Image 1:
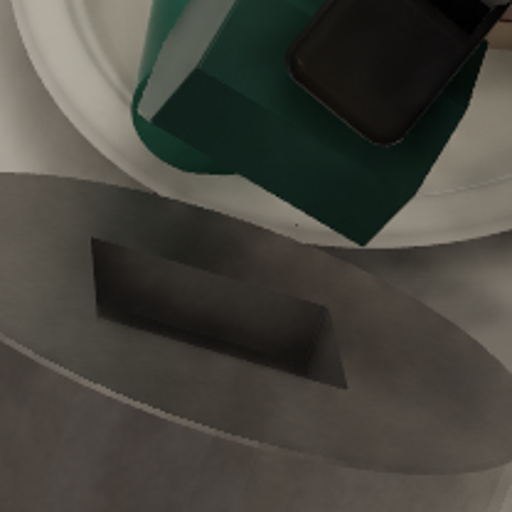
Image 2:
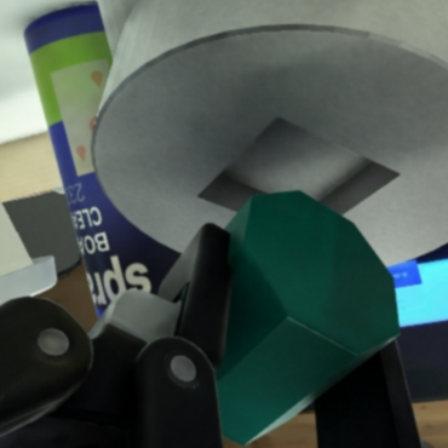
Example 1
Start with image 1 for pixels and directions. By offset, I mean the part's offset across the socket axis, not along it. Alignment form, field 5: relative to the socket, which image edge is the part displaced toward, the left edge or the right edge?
Left edge

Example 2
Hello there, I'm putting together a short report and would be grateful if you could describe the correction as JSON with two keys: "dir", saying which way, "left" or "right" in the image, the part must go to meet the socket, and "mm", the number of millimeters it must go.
{"dir": "right", "mm": 2.2}

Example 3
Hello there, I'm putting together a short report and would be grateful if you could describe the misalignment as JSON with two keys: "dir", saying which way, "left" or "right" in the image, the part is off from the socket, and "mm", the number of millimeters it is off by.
{"dir": "left", "mm": 2.2}

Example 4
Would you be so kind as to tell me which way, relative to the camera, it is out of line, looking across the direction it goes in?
Away from the camera

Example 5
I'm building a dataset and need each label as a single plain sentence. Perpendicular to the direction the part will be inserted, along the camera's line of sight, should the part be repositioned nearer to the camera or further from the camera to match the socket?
It should be repositioned nearer to the camera.

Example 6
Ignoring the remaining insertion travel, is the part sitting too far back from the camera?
Yes.

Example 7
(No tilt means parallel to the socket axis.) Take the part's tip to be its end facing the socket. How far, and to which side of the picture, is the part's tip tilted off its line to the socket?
11° to the left

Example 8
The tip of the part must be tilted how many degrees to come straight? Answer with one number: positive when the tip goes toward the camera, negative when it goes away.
-15°

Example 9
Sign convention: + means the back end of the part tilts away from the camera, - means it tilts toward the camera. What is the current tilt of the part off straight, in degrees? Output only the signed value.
+15
